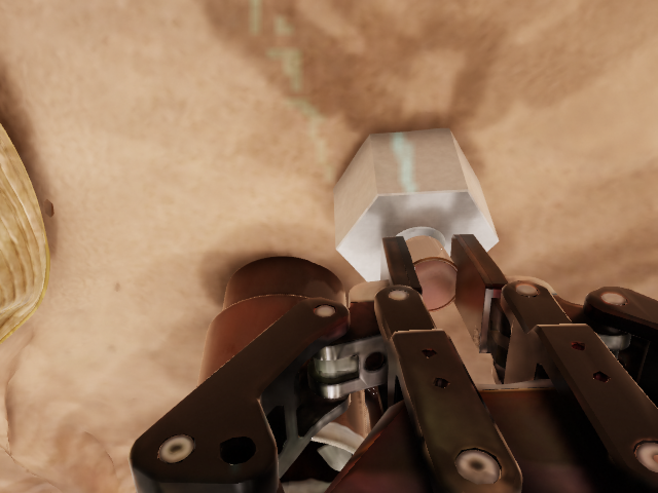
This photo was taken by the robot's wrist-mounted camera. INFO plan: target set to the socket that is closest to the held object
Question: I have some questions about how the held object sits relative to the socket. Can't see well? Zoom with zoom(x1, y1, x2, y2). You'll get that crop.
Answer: zoom(310, 200, 460, 350)
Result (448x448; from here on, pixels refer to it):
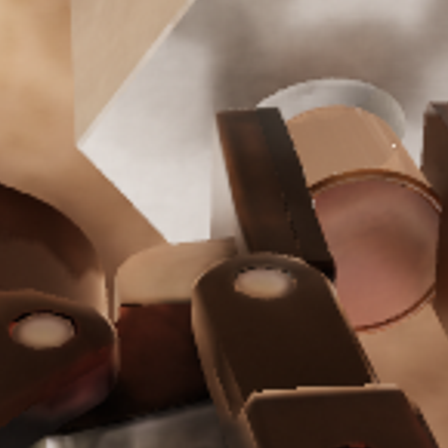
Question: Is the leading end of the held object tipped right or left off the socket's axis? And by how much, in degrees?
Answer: Left, 6 degrees
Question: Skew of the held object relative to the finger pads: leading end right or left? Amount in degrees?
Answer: 0 degrees
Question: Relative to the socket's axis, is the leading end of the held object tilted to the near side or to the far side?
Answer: Far side
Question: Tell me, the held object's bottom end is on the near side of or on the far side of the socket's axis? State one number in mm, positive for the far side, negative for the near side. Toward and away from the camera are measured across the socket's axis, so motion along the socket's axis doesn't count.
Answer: 0.0
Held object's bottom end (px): (327, 172)
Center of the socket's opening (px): (320, 136)
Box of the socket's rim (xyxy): [236, 78, 405, 190]
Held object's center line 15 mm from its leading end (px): (353, 233)
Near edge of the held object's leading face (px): (311, 104)
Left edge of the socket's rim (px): (237, 151)
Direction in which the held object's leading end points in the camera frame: [-0.03, -0.42, 0.91]
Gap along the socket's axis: 5.8 mm
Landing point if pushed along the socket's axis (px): (320, 136)
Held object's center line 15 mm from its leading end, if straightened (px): (345, 273)
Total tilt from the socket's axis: 22 degrees
